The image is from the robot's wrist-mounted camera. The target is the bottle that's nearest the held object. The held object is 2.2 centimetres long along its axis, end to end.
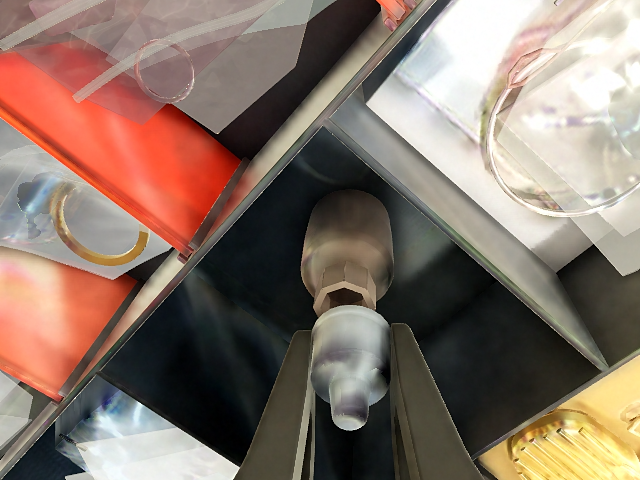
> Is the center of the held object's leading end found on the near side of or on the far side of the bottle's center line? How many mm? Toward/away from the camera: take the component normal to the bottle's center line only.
far side, 5.9 mm
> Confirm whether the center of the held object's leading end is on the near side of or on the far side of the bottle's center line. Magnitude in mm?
far side, 5.9 mm
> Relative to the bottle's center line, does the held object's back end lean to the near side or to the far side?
far side
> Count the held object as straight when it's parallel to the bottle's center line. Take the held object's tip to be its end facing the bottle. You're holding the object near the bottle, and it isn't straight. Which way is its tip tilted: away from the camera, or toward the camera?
toward
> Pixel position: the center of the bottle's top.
(344, 307)
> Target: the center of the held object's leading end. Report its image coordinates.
(352, 335)
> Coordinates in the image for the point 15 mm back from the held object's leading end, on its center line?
(351, 391)
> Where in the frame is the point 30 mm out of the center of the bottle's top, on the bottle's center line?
(335, 416)
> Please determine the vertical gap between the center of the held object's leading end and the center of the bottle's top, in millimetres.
1.2 mm
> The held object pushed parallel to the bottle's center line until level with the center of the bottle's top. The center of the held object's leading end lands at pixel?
(352, 332)
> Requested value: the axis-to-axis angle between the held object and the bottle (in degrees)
6 degrees
